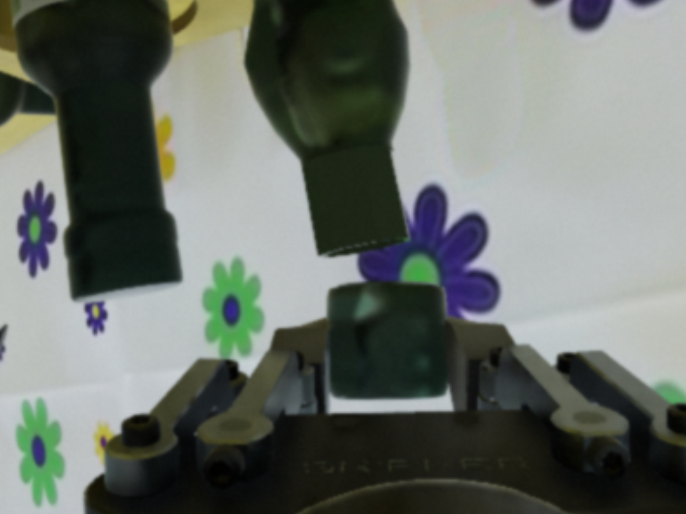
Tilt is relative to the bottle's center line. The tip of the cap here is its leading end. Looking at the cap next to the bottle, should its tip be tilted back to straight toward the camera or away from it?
Its tip should be tilted back toward the camera.

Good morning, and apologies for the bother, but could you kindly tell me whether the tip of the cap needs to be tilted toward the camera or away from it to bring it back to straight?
Toward

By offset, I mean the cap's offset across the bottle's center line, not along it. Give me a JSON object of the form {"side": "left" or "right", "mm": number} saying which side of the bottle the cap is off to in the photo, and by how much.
{"side": "right", "mm": 3.6}

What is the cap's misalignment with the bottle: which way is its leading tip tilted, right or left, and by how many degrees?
Right, 9.9 degrees

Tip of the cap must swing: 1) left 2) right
1
